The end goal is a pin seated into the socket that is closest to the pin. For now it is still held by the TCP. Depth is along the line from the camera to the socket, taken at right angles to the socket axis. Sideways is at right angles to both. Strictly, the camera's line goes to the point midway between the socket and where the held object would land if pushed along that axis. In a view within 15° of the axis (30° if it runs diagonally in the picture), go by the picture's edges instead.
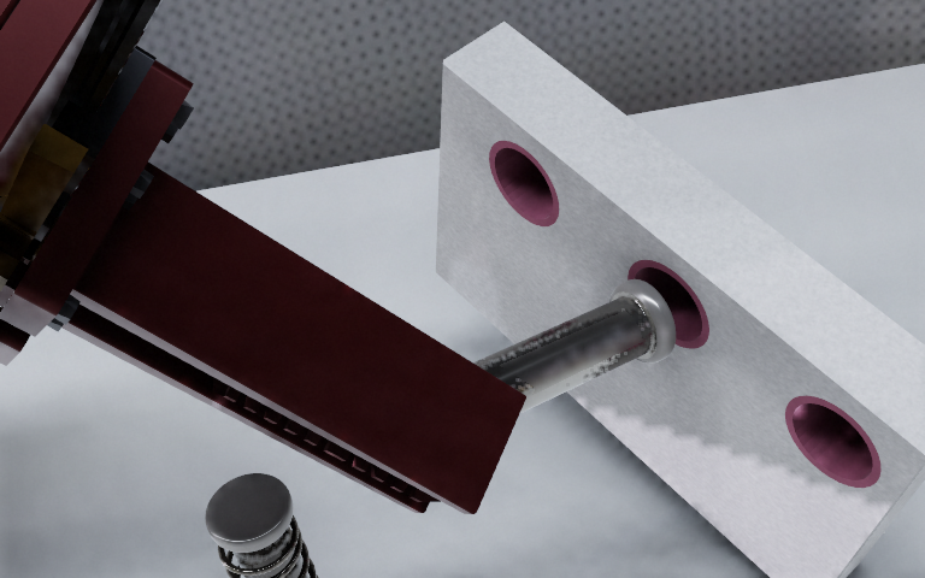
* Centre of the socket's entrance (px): [667, 304]
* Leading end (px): [648, 318]
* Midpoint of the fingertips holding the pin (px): [465, 454]
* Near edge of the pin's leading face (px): [668, 302]
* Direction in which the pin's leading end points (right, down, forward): [0.83, -0.34, 0.45]
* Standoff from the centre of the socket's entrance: 5.0 mm
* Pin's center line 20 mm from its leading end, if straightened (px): [576, 377]
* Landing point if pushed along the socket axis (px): [666, 303]
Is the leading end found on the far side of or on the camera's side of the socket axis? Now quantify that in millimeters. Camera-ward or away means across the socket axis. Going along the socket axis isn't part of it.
0.2 mm to the far side
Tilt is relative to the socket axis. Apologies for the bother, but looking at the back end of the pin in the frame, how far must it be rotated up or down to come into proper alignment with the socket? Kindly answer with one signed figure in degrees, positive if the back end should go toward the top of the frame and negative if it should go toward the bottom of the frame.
-12°
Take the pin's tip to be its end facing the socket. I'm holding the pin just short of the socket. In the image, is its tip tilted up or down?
Down
